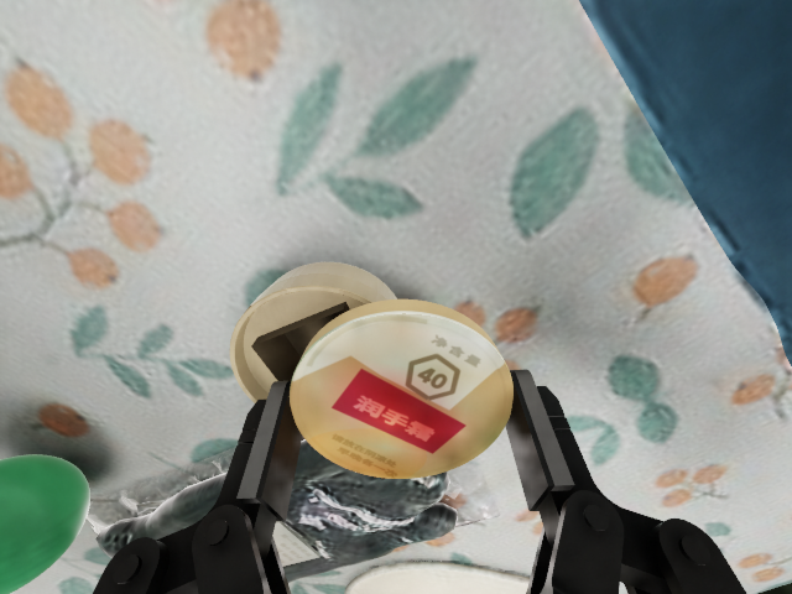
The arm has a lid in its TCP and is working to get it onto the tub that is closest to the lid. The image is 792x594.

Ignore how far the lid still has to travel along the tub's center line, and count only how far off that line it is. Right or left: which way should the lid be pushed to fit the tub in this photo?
It should be pushed to the left.
